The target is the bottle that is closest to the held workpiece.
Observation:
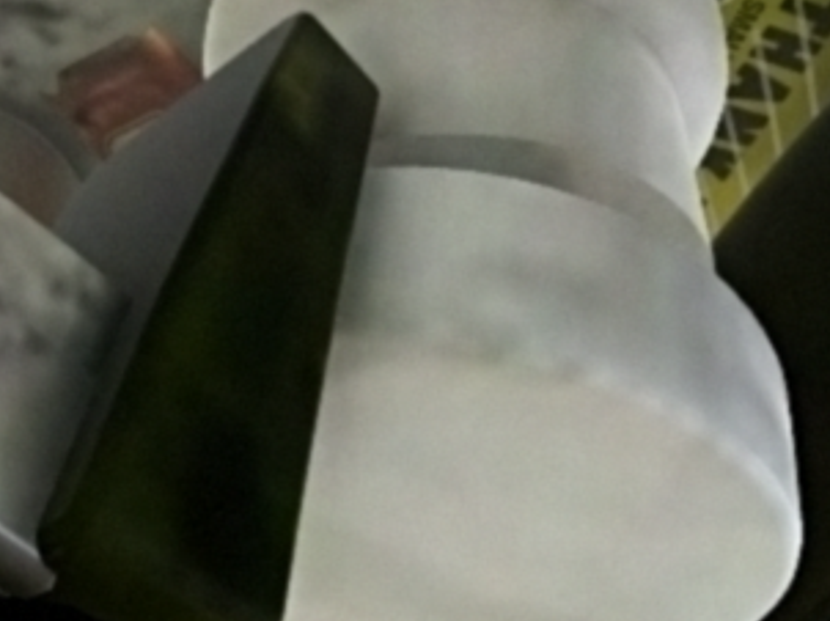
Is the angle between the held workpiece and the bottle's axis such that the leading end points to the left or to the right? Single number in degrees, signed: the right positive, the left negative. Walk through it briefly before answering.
Leading end at [454, 428]
10 mm back along its center line: [428, 550]
If it were straight, that would be at [449, 562]
The difference has a component of 20.7 px to the left
At about 15.2 px/mm, that's 20.7 / 15.2 = 1.4 mm
Its tail end leans asin(1.4 / 10) = 8° that way, so its leading end points to the right
Final answer: 8
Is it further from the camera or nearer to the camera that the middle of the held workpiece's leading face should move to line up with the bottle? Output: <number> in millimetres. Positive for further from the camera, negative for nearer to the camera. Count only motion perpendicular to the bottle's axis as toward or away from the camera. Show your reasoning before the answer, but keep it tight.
Leading end at [454, 428], bottle at [462, 313]
Gap along the axis ≈ 11.0 mm
Pushed straight on, it lands at [459, 300]
Its miss has a component of 13.2 px nearer to the camera
Scale that way ≈ 6.84 px/mm
Offset = 13.2 / 6.84 = 1.9 mm
Final answer: 1.9
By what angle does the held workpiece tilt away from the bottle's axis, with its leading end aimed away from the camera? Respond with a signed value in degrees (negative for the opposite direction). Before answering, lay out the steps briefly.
If it were straight, the held workpiece would be seen about 65° from end-on
It's seen about 55° from end-on
Its tail end leans 65 - 55 = 10° nearer to the camera, so its leading end points further from the camera
Final answer: 10
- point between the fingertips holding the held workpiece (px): [450, 353]
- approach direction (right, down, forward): [0.06, -0.81, 0.58]
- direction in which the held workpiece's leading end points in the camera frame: [0.20, -0.69, 0.70]
